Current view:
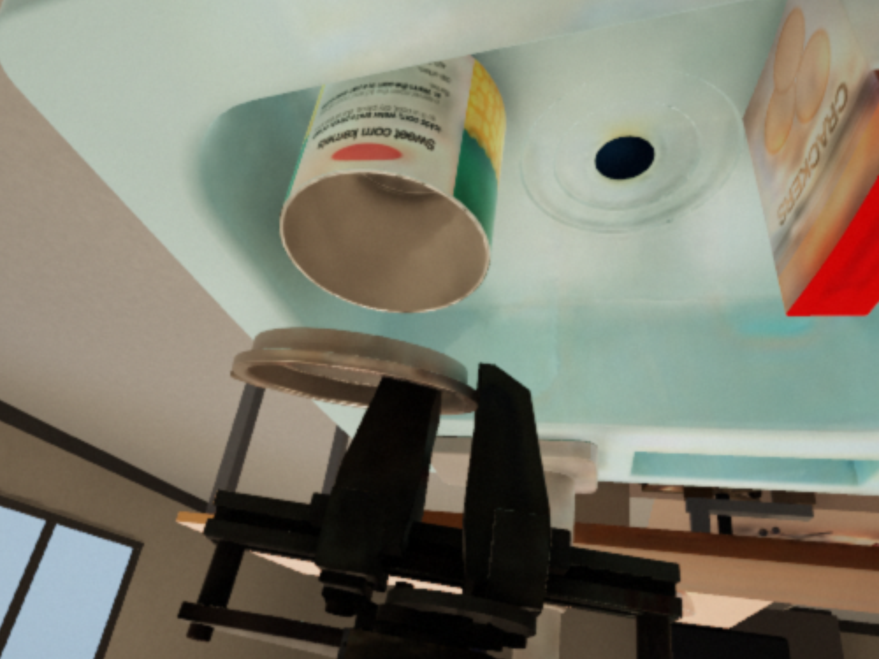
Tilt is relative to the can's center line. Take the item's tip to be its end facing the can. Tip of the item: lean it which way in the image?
Right

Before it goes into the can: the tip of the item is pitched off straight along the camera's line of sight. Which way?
Toward the lens

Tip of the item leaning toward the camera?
Yes

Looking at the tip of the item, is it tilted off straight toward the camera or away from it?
Toward
